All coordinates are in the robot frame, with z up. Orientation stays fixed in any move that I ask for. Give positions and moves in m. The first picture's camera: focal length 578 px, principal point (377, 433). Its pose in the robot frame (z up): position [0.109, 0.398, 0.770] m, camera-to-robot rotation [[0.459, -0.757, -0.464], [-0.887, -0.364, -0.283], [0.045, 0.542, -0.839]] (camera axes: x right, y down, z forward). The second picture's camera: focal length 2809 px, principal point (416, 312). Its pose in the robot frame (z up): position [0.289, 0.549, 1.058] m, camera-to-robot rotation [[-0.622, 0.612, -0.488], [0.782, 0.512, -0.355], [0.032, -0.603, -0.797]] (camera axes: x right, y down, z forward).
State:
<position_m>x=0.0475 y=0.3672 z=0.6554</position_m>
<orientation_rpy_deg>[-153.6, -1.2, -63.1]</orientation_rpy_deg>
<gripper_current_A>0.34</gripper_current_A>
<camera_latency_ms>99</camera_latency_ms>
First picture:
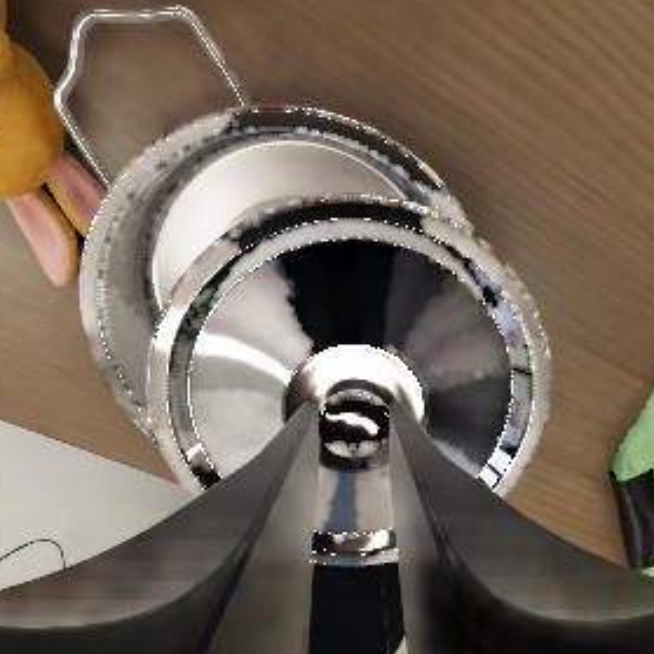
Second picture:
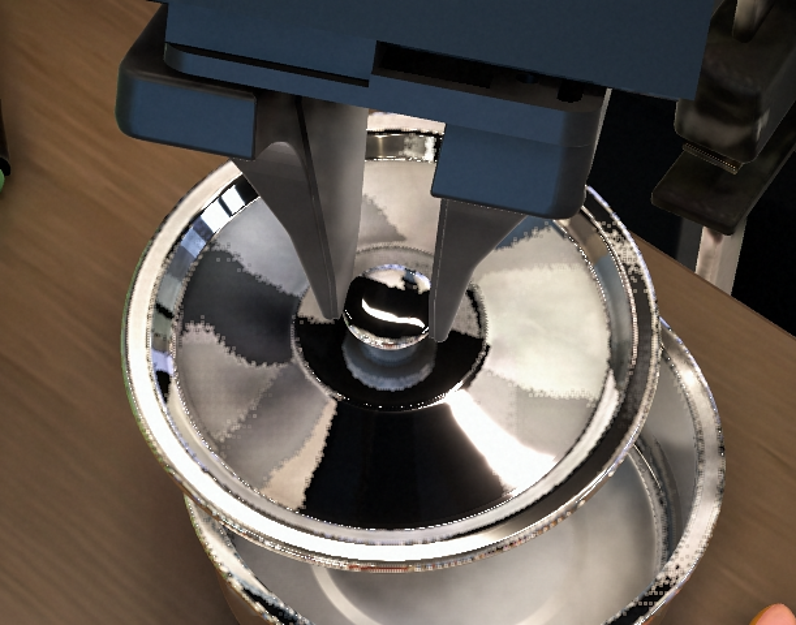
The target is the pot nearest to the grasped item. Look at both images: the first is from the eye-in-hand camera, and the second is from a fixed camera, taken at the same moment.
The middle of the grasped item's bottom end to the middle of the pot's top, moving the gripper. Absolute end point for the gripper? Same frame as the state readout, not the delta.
x=0.0543 y=0.3873 z=0.6480
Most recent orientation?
[-153.6, -1.2, -63.1]
